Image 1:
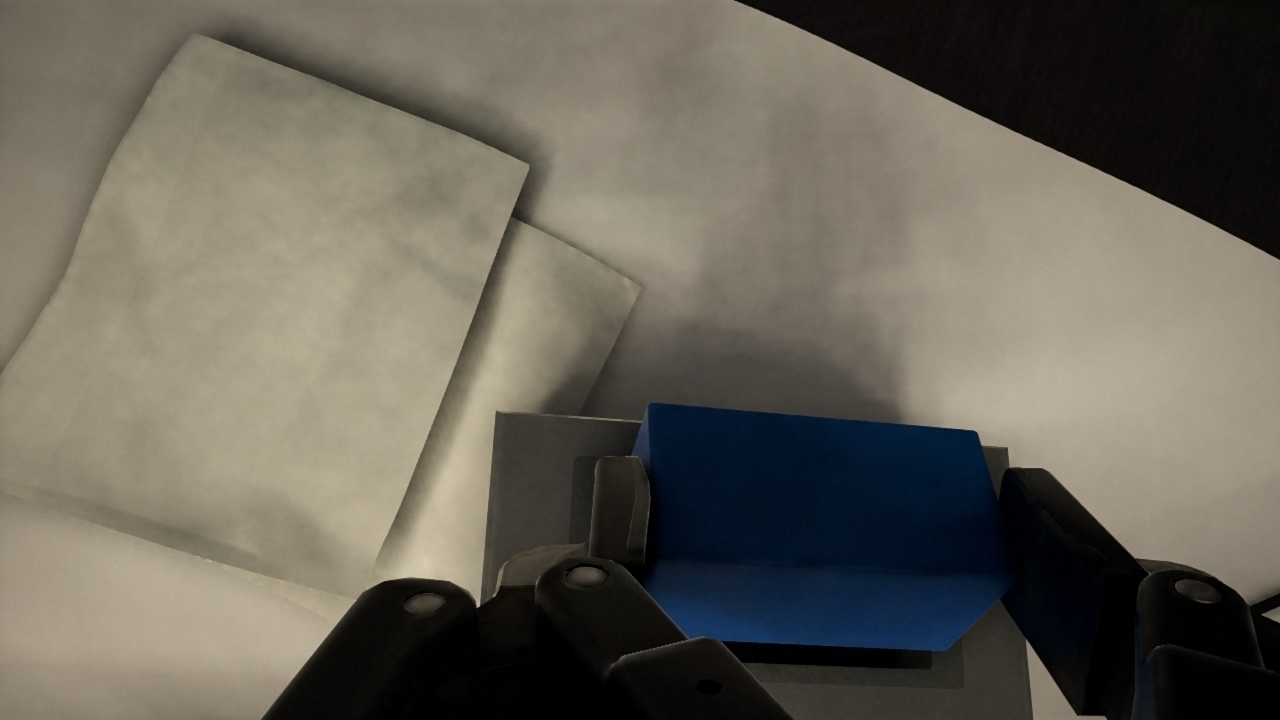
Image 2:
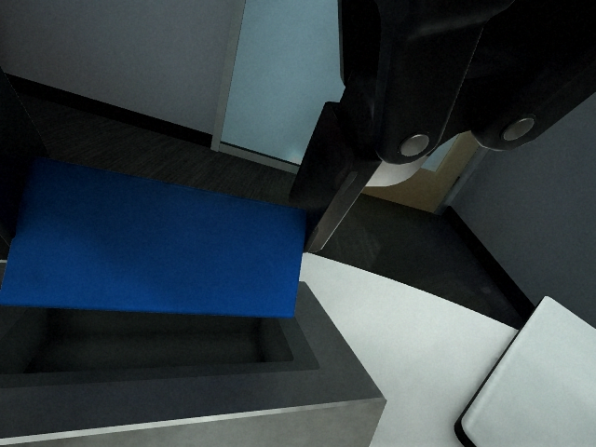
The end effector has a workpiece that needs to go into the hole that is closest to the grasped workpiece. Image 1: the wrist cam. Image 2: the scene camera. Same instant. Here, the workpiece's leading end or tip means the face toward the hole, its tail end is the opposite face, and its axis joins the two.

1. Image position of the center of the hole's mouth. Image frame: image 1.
(768, 571)
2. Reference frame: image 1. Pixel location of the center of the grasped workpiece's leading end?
(778, 570)
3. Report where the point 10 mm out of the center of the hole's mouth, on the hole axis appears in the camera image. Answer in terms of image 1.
(783, 565)
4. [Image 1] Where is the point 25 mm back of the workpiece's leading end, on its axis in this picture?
(824, 499)
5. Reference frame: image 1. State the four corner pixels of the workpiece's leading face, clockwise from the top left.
(617, 490), (913, 512), (947, 653), (621, 638)
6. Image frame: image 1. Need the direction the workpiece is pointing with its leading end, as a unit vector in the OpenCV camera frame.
[-0.19, 0.62, 0.76]
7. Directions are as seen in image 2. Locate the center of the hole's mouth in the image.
(167, 320)
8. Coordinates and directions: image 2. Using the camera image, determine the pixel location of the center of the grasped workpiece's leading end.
(171, 300)
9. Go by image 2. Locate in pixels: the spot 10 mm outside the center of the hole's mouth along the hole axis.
(172, 287)
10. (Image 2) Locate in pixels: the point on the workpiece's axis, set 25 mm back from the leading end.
(187, 206)
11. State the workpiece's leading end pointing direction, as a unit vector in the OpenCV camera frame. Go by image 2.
[-0.14, 0.99, -0.09]
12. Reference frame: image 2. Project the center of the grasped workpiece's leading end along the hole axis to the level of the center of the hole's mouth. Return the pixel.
(168, 321)
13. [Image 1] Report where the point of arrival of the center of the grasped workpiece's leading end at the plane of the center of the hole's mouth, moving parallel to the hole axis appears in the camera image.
(768, 574)
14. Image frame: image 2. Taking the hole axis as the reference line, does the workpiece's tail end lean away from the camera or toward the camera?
away
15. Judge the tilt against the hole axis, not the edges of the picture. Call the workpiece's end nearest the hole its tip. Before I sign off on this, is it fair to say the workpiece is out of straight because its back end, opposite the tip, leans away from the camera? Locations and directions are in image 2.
Yes
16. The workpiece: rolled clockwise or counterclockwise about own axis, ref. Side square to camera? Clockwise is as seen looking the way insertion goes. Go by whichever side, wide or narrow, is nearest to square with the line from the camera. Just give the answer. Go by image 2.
counterclockwise
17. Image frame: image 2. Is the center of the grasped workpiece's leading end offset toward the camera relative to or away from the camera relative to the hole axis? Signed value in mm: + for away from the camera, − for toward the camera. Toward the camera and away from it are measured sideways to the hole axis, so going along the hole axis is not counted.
-0.5
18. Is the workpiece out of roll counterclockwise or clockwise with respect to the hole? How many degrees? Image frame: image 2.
0 degrees
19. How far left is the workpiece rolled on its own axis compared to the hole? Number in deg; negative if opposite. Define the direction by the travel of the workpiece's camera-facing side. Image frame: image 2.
0
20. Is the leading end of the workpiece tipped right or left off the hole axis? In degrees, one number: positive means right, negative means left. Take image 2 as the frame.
-2
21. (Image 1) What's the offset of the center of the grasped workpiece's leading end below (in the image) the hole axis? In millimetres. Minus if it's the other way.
0.5
